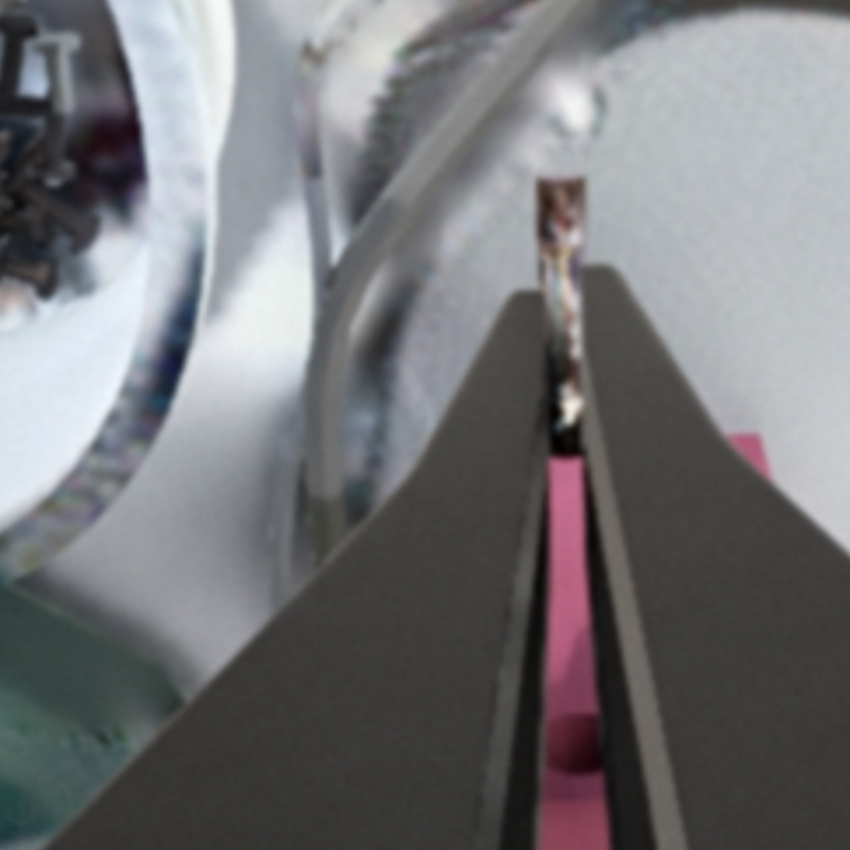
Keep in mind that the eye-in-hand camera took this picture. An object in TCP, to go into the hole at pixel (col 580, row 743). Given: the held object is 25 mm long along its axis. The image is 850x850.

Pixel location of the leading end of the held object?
[566, 449]
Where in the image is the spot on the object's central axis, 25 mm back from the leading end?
[554, 176]
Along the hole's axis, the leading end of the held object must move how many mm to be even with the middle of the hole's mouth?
29 mm
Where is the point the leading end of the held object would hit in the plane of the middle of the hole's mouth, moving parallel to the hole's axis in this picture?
[577, 690]
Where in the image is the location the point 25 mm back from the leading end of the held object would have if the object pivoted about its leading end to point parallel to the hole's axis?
[554, 185]
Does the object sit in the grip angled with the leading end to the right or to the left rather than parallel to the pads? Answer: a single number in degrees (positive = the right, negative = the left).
1.3
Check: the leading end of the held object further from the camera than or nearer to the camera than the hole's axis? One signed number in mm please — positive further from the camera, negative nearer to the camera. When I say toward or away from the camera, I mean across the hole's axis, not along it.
8
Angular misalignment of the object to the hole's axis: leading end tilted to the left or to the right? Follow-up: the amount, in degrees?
0.0°
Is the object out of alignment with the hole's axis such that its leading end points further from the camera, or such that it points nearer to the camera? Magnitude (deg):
Nearer, 6.1°
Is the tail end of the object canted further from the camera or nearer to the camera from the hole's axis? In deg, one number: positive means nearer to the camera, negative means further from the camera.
-6.1
